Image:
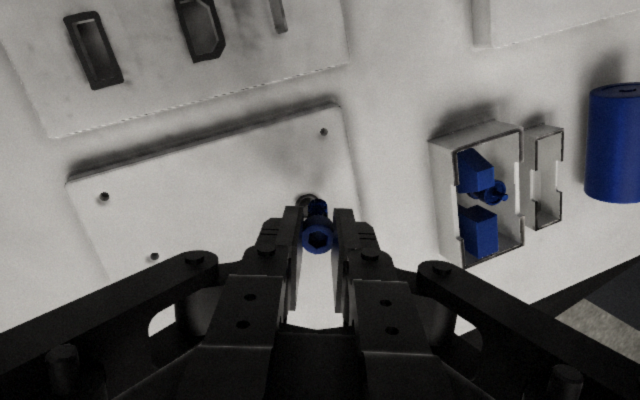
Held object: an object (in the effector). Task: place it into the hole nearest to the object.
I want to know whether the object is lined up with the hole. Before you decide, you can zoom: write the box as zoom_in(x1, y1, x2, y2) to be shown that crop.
zoom_in(270, 150, 370, 250)
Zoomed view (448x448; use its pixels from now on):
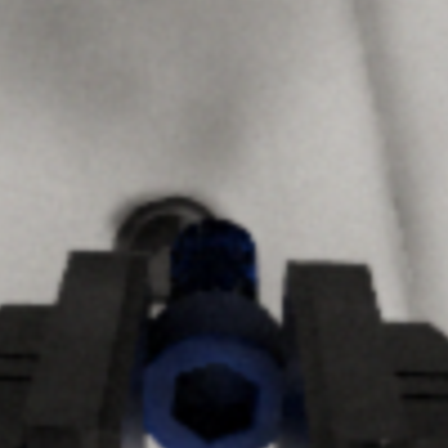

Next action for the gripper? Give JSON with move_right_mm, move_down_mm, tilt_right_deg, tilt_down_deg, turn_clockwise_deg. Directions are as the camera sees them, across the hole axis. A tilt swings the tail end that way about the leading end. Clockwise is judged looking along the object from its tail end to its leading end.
{"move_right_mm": -1.5, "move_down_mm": 2.9, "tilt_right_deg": 18, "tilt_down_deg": -5, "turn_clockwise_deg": 0}

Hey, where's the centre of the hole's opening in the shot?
(168, 251)

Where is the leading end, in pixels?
(213, 254)

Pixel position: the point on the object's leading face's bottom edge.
(213, 293)

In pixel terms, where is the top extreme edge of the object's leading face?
(213, 214)

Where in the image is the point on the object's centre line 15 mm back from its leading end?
(214, 327)

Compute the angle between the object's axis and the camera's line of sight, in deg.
25

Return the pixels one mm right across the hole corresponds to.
9.7

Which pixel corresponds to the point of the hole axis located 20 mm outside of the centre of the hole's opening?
(234, 325)

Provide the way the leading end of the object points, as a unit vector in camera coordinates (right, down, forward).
[-0.01, -0.41, 0.91]

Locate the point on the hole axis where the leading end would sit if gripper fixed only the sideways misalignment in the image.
(198, 285)

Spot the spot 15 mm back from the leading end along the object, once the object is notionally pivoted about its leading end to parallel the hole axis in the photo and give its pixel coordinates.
(268, 311)

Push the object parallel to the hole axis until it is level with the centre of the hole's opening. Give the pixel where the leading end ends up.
(183, 222)
